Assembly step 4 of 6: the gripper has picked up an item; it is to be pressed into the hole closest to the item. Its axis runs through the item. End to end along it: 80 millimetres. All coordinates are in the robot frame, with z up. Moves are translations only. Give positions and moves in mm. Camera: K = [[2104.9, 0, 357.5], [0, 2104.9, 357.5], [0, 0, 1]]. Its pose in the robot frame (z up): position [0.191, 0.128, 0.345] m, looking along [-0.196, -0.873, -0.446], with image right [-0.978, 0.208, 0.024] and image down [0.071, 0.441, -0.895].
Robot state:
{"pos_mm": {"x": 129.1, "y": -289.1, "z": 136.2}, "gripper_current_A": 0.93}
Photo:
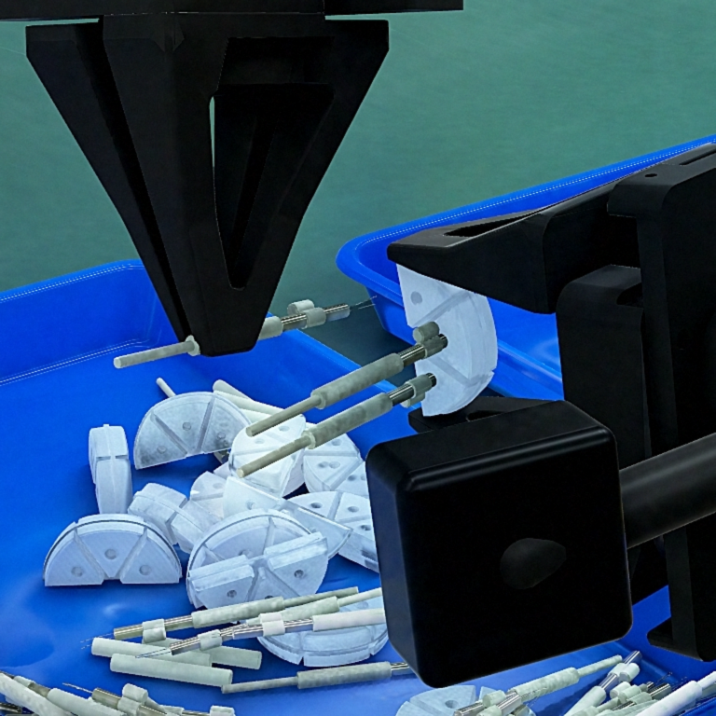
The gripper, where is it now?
{"x": 129.1, "y": -289.1, "z": 136.2}
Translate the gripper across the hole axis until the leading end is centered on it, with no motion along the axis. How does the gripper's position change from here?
{"x": -7.5, "y": 10.6, "z": 4.7}
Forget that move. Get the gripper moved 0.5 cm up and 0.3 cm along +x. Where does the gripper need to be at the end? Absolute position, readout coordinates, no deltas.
{"x": 132.1, "y": -289.1, "z": 141.2}
